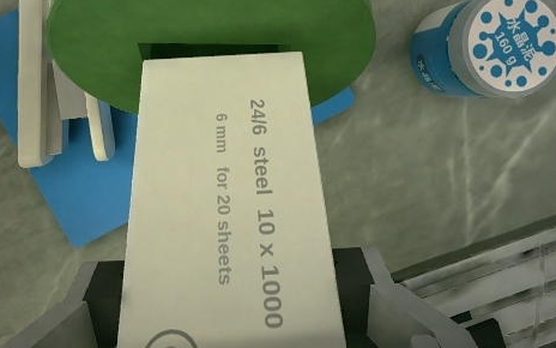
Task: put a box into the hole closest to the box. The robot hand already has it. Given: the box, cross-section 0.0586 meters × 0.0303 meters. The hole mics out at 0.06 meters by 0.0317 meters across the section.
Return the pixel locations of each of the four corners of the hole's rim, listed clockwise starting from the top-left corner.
(137, 42), (291, 44), (280, 83), (148, 82)

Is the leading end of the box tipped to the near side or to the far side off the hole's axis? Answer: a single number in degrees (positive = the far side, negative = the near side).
6

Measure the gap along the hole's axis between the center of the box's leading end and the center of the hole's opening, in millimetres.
10.6 mm

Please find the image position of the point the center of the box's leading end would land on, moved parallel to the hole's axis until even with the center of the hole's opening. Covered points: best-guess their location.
(225, 56)

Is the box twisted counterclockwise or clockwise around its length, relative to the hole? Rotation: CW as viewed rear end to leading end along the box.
Counterclockwise

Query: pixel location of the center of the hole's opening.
(215, 65)

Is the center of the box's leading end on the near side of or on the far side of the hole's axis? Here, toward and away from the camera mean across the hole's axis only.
Near side

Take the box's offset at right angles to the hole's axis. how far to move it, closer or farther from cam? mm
farther, 6.9 mm

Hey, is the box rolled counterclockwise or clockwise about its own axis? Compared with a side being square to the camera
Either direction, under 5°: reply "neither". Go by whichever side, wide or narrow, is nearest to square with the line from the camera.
neither

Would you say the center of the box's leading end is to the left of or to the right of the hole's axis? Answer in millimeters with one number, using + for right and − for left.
4.1

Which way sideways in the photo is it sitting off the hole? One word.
right

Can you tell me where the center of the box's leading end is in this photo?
(225, 78)
